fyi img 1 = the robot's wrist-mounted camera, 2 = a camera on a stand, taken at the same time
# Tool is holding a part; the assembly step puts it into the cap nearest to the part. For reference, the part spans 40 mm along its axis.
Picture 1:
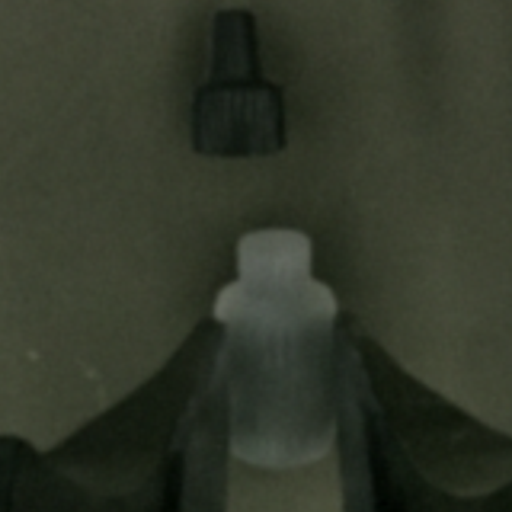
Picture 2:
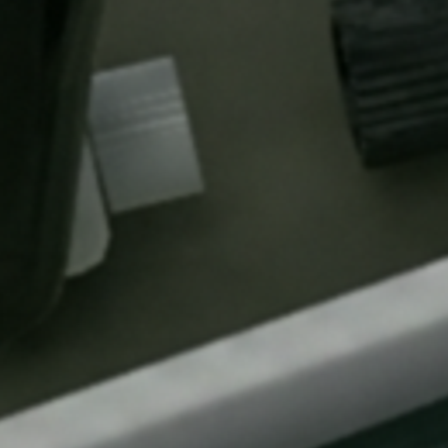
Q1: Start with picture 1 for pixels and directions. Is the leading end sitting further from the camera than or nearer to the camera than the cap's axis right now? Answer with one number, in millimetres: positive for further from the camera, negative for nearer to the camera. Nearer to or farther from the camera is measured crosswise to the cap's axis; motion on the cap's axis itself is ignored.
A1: -5.9
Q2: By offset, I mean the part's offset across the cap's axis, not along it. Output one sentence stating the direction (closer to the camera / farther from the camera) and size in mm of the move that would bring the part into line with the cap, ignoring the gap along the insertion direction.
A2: Move it 5.9 mm farther from the camera.
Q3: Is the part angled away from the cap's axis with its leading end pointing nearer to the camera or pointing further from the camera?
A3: Nearer
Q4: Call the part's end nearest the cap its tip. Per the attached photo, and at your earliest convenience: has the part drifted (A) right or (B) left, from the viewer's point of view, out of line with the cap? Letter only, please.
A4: A
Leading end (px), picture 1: (273, 241)
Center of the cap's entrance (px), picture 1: (239, 149)
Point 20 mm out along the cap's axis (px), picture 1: (244, 261)
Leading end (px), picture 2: (187, 123)
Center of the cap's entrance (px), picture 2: (346, 85)
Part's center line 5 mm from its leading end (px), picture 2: (131, 137)
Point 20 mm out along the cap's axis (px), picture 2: (122, 130)
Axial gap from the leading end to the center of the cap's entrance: 14.8 mm
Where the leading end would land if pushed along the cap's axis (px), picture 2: (354, 89)
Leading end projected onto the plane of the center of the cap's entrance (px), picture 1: (270, 154)
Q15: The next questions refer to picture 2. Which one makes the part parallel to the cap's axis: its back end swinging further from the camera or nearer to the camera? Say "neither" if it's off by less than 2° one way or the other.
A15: Nearer
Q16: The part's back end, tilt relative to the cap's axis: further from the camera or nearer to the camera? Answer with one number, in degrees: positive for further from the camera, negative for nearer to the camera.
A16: +4
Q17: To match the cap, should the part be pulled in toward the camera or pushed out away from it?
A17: Pushed out
